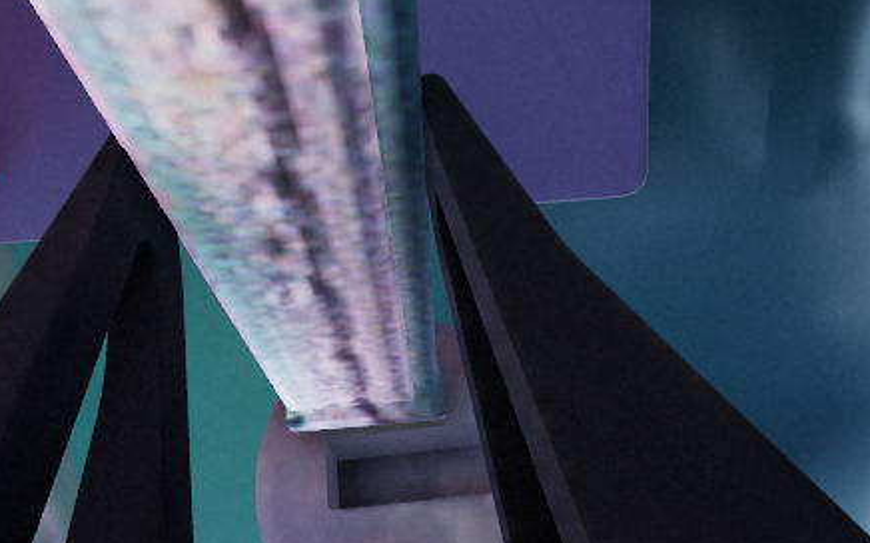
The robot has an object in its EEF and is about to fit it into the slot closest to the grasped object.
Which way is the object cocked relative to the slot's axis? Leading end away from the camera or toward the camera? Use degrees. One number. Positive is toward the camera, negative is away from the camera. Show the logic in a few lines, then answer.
If it were straight, the object would be seen about 22° from end-on
It's seen about 19° from end-on
Its back end leans 22 - 19 = 3° toward the camera, so its leading end points away from the camera
Final answer: -3
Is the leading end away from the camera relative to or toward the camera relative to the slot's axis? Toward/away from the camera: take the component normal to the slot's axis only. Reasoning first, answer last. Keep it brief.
Leading end at (365, 398), slot at (408, 464)
Gap along the axis ≈ 7.4 mm
Pushed straight in, it lands at (369, 408)
Its miss has a component of 66.0 px away from the camera
Scale that way ≈ 3.99 px/mm
Offset = 66.0 / 3.99 = 16.5 mm
Final answer: Away
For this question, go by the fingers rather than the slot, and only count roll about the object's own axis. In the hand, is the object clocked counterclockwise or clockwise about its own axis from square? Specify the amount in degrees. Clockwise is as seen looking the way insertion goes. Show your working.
Across its leading end, its midline runs from (290, 404) to (441, 391)
Square in the fingers, that would run from (290, 407) to (441, 388)
So it's rolled about 2° clockwise
Final answer: Clockwise, 2°
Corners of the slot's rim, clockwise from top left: (324, 439), (485, 421), (501, 492), (327, 510)
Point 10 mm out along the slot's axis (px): (405, 452)
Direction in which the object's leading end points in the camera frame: [0.15, 0.63, 0.76]
